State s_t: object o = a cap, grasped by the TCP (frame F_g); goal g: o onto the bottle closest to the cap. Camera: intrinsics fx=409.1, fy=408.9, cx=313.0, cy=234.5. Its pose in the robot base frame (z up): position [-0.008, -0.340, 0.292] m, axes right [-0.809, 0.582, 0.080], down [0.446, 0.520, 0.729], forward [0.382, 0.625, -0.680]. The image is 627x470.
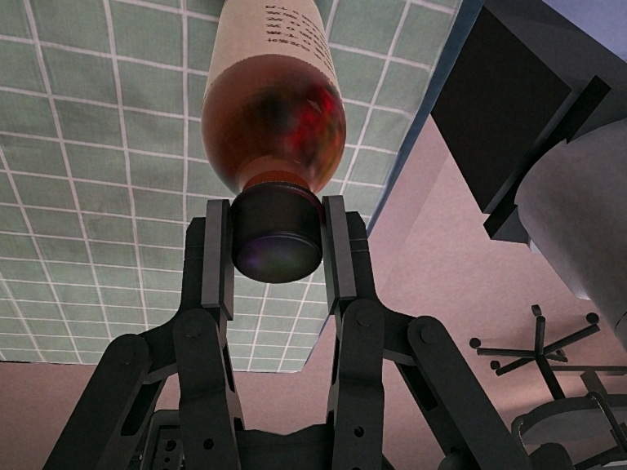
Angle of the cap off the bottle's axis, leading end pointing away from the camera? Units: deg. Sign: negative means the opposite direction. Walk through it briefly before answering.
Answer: If it were straight, the cap would be seen about 44° from end-on
It's seen about 48° from end-on
Its tail end leans 48 - 44 = 4° away from the camera, so its leading end points towards the camera
Answer: -4
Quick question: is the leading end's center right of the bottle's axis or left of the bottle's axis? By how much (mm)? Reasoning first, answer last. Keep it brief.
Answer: Leading end at [277, 214], bottle at [276, 198]
Gap along the axis ≈ 8.2 mm
Pushed straight on, it lands at [276, 199]
Its miss has a component of 0.1 px left
Scale that way ≈ 2.67 px/mm
Offset = 0.1 / 2.67 = 0.0 mm
Answer: 0.0 mm
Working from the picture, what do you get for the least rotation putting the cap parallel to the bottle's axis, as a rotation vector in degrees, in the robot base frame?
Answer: [3, -3, 0]
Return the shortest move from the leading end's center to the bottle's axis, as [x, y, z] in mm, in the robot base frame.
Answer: [-0.4, -0.4, 0.0]
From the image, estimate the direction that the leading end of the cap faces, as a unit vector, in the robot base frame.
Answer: [-0.06, -0.05, -1.00]
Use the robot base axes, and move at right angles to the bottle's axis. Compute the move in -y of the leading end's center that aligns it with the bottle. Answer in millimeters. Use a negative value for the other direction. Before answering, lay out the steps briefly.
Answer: Move right ≈ 0.0 mm, along [-0.79, 0.62, 0.00]
Move away from the camera ≈ -0.5 mm, along [0.62, 0.79, 0.00]
y: 0.0 × 0.62 + -0.5 × 0.79 = -0.4 mm
Answer: 0.4
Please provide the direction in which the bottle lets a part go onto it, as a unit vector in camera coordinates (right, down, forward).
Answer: [-0.08, -0.73, 0.68]
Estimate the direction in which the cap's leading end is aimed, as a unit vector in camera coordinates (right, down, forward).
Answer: [-0.06, -0.78, 0.62]
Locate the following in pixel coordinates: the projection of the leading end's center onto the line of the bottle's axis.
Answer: [277, 213]
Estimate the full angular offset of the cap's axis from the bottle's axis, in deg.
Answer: 5°
